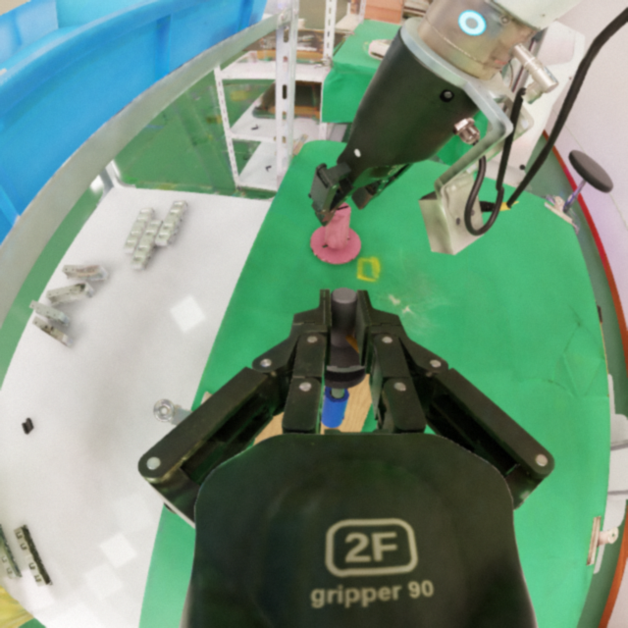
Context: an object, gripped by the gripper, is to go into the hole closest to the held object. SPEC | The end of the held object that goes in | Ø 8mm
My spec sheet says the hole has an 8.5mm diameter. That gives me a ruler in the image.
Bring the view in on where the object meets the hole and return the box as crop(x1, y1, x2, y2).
crop(300, 350, 400, 450)
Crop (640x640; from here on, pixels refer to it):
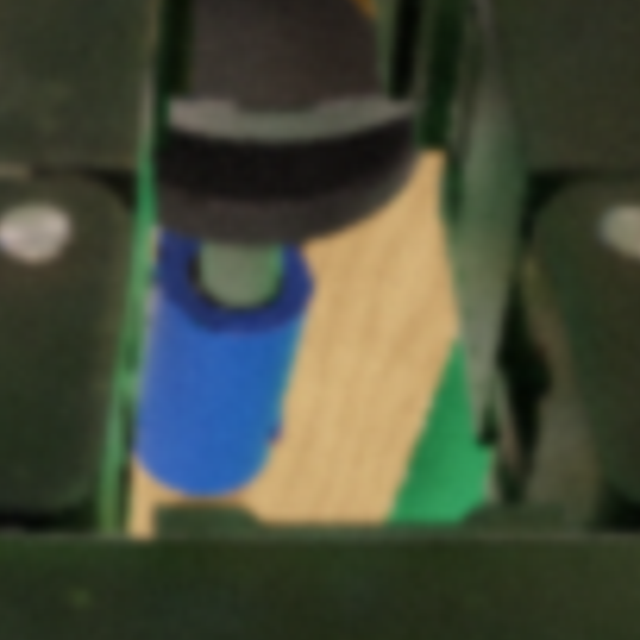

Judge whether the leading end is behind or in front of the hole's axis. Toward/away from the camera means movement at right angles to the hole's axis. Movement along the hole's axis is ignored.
in front

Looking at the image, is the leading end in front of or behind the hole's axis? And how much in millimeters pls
in front, 5 mm

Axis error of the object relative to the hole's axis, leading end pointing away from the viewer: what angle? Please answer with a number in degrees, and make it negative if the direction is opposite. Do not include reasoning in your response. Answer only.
2

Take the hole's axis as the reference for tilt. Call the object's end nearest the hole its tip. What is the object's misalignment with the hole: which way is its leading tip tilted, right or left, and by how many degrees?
Right, 5 degrees

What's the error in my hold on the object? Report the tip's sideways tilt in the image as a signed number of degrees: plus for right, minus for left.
5°
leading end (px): (240, 281)
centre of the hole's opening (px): (236, 275)
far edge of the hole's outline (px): (243, 246)
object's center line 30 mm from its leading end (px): (254, 80)
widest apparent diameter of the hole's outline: 80 px
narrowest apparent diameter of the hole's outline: 60 px
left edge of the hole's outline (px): (196, 267)
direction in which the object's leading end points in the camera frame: [0.01, 0.81, 0.59]
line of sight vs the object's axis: 39°
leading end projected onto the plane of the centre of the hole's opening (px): (233, 311)
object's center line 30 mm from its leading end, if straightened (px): (284, 78)
